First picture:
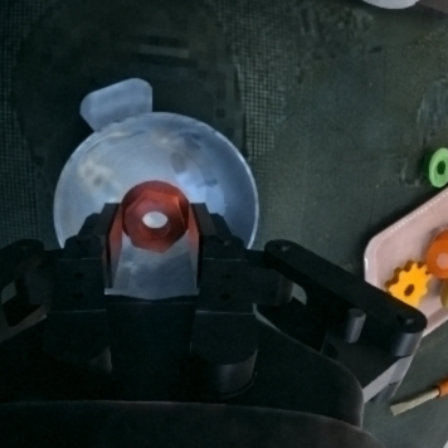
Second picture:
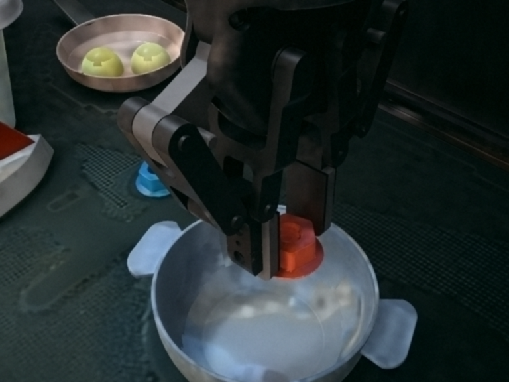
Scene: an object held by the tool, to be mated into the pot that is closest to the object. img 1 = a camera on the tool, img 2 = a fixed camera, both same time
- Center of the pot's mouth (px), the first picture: [156, 218]
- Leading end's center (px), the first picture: [155, 215]
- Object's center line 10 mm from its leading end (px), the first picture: [154, 223]
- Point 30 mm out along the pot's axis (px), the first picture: [157, 238]
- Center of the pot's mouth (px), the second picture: [265, 282]
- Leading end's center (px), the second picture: [287, 252]
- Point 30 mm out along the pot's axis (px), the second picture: [266, 242]
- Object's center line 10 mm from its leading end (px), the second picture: [288, 237]
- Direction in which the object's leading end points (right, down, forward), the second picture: [0.02, 0.77, 0.63]
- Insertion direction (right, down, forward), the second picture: [-0.01, 0.73, 0.68]
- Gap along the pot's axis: 31.0 mm
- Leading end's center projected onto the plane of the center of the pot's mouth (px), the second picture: [284, 293]
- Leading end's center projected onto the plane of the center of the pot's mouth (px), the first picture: [154, 197]
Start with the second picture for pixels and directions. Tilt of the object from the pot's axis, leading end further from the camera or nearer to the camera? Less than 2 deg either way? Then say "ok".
Nearer
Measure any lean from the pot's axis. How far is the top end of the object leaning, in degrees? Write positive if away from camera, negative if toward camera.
+4°
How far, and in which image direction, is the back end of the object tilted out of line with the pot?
2° to the left
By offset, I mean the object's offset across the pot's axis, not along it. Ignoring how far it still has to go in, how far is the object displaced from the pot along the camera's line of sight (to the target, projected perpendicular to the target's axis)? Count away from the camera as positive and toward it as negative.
-6.3 mm
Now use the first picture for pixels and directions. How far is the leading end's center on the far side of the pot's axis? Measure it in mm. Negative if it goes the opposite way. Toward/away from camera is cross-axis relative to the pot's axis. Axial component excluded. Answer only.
-11.9
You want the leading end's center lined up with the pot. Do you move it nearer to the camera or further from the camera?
Further
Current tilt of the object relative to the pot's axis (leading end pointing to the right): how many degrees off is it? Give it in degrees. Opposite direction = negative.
2
